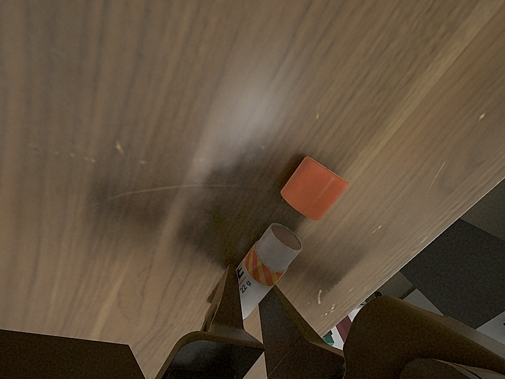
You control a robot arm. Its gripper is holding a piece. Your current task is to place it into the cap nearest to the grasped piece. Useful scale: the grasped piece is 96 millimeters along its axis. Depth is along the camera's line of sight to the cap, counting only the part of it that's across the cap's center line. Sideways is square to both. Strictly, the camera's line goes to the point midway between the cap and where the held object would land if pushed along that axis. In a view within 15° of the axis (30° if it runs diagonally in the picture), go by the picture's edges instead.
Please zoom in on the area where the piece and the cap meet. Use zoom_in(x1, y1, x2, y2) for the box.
zoom_in(200, 150, 380, 330)
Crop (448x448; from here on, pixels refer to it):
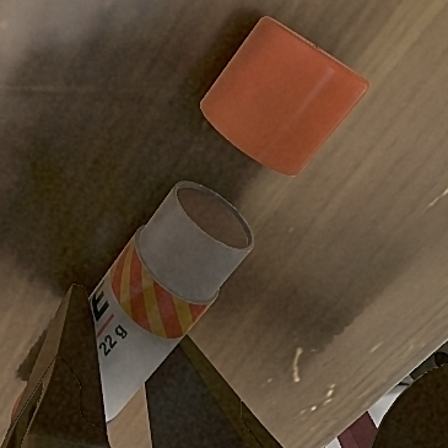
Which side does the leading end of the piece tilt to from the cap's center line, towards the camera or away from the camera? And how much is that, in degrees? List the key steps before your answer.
Leading end at (214, 213)
50 mm back along its center line: (118, 336)
If it were straight, that would be at (117, 335)
The difference has a component of 0.6 px away from the camera
At about 2.47 px/mm, that's 0.6 / 2.47 = 0.2 mm
Its tail end leans asin(0.2 / 50) = 0° that way
Final answer: 0°
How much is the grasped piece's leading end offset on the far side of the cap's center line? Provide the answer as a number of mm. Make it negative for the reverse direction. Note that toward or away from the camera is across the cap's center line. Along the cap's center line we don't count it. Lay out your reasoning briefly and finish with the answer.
Leading end at (214, 213), cap at (248, 136)
Gap along the axis ≈ 23.1 mm
Pushed straight in, it lands at (268, 144)
Its miss has a component of 5.1 px away from the camera
Scale that way ≈ 1.01 px/mm
Offset = 5.1 / 1.01 = 5.0 mm
Final answer: 5.0
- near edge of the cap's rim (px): (238, 147)
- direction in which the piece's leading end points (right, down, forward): [0.50, -0.80, -0.32]
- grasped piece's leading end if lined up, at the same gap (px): (193, 207)
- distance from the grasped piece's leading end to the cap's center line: 7.0 mm
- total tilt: 1°
